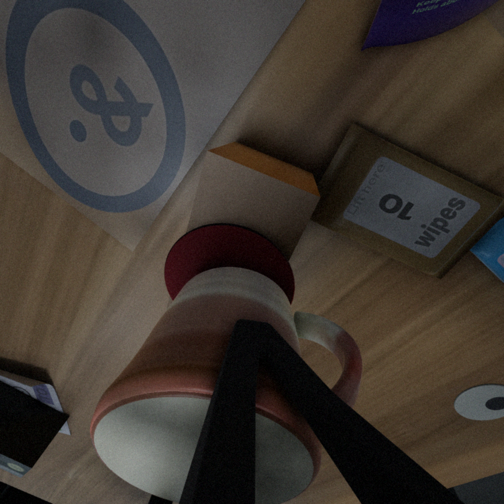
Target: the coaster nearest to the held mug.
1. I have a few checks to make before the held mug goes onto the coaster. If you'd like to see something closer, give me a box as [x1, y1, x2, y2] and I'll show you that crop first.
[130, 150, 370, 390]
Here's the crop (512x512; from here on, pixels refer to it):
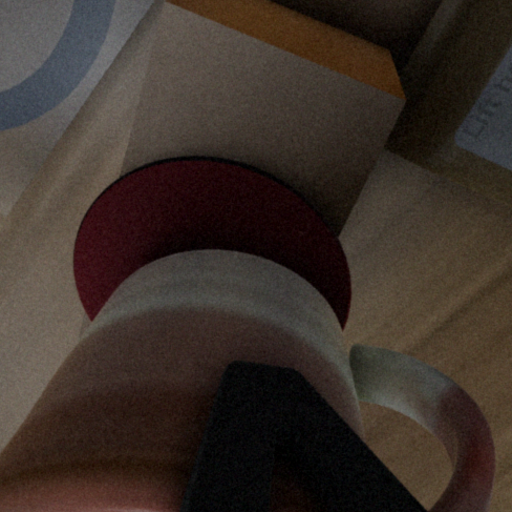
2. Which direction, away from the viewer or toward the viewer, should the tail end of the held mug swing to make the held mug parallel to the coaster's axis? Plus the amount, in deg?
0°
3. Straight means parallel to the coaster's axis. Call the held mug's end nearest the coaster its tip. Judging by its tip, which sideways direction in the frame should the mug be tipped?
Right
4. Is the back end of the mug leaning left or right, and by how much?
Right, 3°
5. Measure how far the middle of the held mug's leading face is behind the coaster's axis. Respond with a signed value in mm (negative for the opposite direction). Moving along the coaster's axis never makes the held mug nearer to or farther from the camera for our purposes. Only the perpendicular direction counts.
9.4
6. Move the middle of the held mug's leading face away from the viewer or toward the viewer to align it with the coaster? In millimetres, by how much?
toward, 9.4 mm
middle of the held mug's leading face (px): (222, 350)
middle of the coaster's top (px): (208, 291)
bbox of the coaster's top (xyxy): [72, 158, 351, 397]
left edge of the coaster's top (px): (72, 246)
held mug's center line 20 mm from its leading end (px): (212, 400)
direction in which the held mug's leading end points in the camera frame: [0.08, -0.47, 0.88]
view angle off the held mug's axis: 43°
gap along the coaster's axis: 13.5 mm
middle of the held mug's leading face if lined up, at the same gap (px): (198, 317)
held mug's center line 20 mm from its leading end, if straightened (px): (208, 398)
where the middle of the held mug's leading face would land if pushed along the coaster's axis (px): (230, 323)
